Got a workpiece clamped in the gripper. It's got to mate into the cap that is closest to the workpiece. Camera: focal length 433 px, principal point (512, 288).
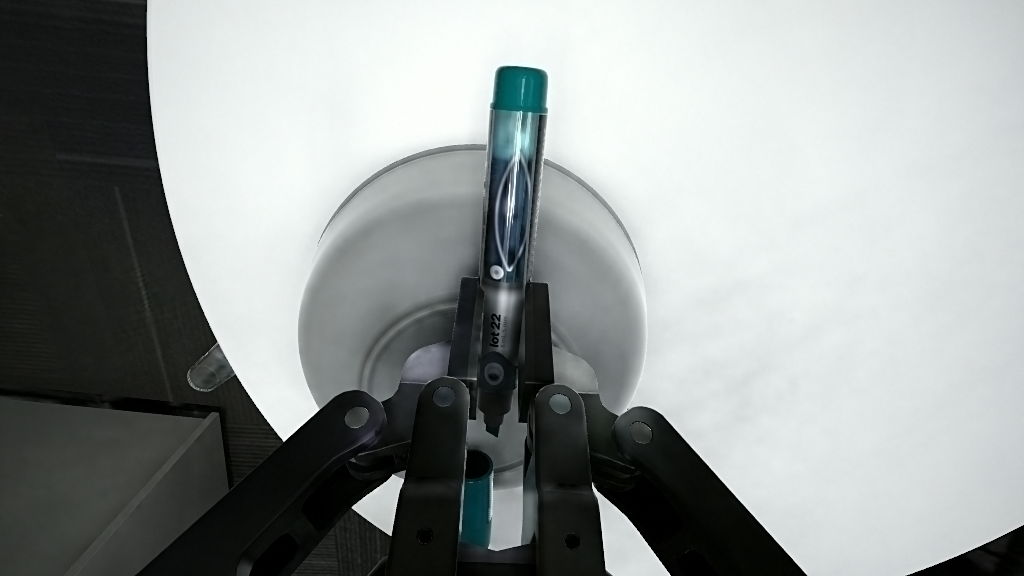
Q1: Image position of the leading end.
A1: (494, 433)

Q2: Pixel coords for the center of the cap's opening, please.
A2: (471, 464)

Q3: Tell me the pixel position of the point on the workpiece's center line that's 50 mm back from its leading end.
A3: (504, 312)

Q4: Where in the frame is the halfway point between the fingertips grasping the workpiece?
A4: (503, 301)

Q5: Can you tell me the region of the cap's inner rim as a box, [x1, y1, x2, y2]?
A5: [453, 451, 489, 478]

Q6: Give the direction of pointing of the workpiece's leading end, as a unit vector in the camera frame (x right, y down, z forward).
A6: [-0.08, 0.91, 0.41]

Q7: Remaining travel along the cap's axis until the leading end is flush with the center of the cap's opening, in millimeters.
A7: 15.7 mm

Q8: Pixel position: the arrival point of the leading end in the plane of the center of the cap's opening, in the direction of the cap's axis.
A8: (491, 466)

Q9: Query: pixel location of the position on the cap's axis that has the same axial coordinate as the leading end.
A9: (474, 431)

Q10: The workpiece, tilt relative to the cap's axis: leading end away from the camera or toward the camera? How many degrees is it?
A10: away, 1°

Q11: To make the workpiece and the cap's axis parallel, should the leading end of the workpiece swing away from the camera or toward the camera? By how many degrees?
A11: toward, 1°

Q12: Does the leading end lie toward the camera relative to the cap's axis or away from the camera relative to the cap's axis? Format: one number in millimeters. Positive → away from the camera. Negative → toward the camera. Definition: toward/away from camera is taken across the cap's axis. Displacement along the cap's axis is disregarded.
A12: -0.2
